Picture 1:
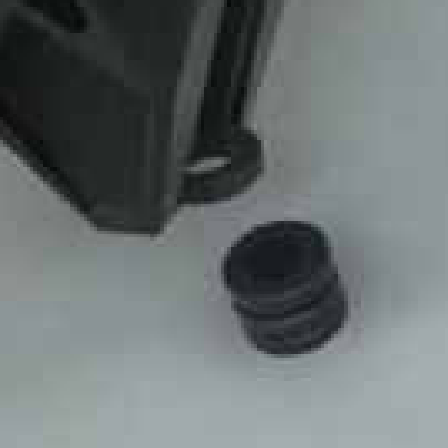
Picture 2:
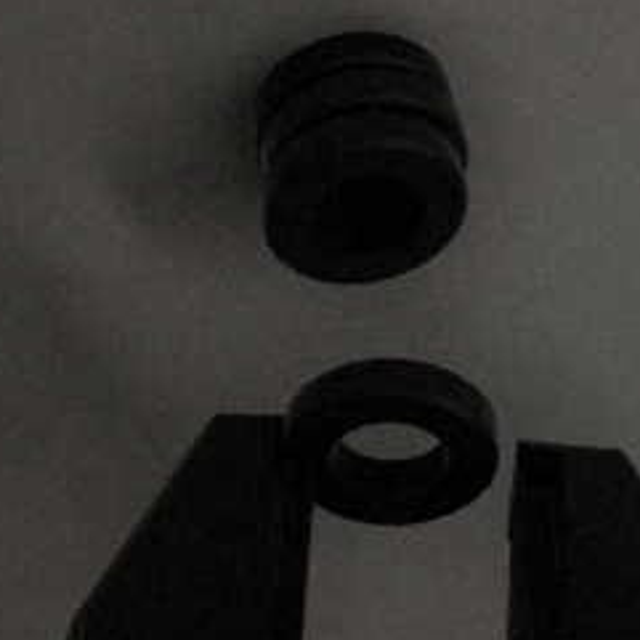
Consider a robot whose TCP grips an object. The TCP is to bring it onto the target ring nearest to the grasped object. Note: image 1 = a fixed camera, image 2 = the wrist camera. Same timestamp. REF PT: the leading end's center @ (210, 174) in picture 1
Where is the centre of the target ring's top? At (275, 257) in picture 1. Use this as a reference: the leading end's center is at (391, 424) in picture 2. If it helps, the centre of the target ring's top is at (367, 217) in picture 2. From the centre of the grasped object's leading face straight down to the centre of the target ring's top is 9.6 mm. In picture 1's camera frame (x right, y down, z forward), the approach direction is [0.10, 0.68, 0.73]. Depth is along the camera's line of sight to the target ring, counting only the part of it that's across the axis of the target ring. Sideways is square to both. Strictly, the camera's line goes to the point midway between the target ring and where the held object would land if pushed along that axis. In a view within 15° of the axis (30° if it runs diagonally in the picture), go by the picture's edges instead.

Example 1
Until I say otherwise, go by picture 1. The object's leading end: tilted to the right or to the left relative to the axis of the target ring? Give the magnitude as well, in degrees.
Left, 6 deg
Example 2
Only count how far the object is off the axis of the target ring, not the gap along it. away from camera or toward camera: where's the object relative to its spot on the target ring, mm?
away from camera, 2.3 mm
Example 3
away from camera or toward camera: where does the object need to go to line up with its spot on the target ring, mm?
toward camera, 2.3 mm
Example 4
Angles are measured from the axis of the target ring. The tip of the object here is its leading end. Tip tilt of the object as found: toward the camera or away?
As found, the tip is tilted 10° toward the camera.
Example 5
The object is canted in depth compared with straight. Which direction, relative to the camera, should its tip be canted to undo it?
Away from the camera
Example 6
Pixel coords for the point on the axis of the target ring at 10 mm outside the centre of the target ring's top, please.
(243, 177)
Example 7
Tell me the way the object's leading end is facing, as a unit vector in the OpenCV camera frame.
[0.08, 0.81, 0.58]
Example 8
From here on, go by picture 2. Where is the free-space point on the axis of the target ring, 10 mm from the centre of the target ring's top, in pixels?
(406, 381)
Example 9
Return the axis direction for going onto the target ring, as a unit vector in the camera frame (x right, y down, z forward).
[-0.18, -0.72, 0.67]
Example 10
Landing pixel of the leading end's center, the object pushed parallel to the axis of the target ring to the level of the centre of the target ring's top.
(355, 267)
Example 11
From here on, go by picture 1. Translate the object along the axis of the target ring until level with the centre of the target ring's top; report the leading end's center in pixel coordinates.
(241, 251)
